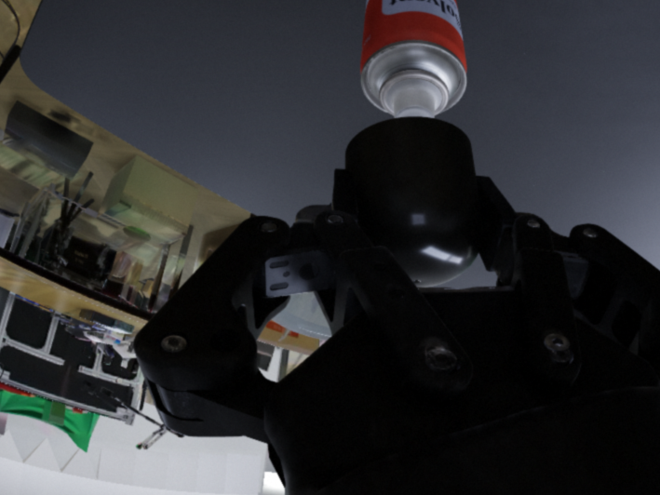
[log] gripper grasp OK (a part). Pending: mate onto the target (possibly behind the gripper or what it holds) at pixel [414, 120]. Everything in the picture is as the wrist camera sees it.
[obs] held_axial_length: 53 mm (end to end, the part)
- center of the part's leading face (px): (408, 155)
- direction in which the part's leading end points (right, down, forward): [0.04, -0.84, 0.54]
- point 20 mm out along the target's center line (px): (414, 157)
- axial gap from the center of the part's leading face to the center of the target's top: 20 mm
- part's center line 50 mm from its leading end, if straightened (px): (405, 272)
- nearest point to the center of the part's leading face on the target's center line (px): (414, 157)
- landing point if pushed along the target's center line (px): (408, 118)

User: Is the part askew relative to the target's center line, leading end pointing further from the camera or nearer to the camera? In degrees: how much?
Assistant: nearer, 2°

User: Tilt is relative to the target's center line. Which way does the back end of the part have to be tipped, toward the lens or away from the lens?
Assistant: Toward the lens

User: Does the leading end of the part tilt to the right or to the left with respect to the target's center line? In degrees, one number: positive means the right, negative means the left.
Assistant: -4

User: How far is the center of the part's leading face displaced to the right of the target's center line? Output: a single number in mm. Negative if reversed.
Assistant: -2

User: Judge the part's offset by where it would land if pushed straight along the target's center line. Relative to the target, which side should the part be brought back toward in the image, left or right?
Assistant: Right
